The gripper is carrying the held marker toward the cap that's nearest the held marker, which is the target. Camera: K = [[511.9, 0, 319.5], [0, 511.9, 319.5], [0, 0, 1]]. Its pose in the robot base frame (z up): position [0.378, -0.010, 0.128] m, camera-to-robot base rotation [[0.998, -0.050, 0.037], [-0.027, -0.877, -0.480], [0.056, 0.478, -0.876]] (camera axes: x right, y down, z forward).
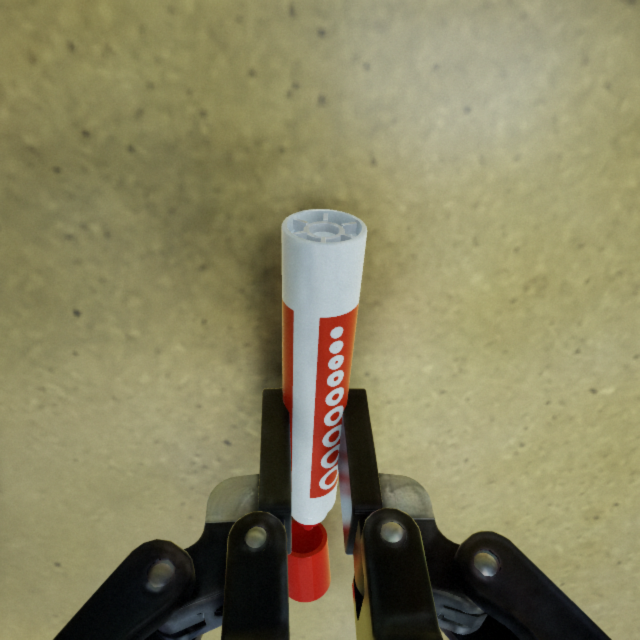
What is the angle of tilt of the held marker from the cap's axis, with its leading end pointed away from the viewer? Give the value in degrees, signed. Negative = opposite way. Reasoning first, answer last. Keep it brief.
If it were straight, the held marker would be seen about 39° from end-on
It's seen about 33° from end-on
Its back end leans 39 - 33 = 6° toward the viewer, so its leading end points away from the viewer
Answer: 6
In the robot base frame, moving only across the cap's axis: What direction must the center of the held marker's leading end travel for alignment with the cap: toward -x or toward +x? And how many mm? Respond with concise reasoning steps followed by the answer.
Move to the right ≈ -1.8 mm, along [1.00, 0.00, -0.02]
Move away from the viewer ≈ 2.9 mm, along [-0.02, 0.00, -1.00]
x: -1.8 × 1.0 + 2.9 × -0.02 = -1.9 mm
Answer: -x, 1.9 mm
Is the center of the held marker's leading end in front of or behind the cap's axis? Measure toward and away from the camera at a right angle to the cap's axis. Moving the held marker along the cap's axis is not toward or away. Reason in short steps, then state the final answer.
Leading end at (308, 526), cap at (303, 536)
Gap along the axis ≈ 8.6 mm
Pushed straight in, it lands at (308, 543)
Its miss has a component of 7.3 px toward the viewer
Scale that way ≈ 2.51 px/mm
Offset = 7.3 / 2.51 = 2.9 mm
Answer: in front
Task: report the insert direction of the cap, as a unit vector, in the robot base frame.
[0.00, -1.00, 0.00]
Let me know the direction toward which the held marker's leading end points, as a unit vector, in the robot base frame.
[-0.07, -0.99, -0.11]
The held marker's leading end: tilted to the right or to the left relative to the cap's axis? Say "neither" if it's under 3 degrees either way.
left
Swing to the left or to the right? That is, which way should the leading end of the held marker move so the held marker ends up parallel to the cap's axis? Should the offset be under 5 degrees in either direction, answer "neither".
neither
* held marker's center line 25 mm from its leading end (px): (310, 477)
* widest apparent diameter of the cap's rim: 39 px
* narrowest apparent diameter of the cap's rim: 32 px
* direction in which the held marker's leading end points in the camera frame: [-0.05, 0.82, 0.57]
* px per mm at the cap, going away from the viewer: 2.5
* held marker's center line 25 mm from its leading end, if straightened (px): (304, 470)
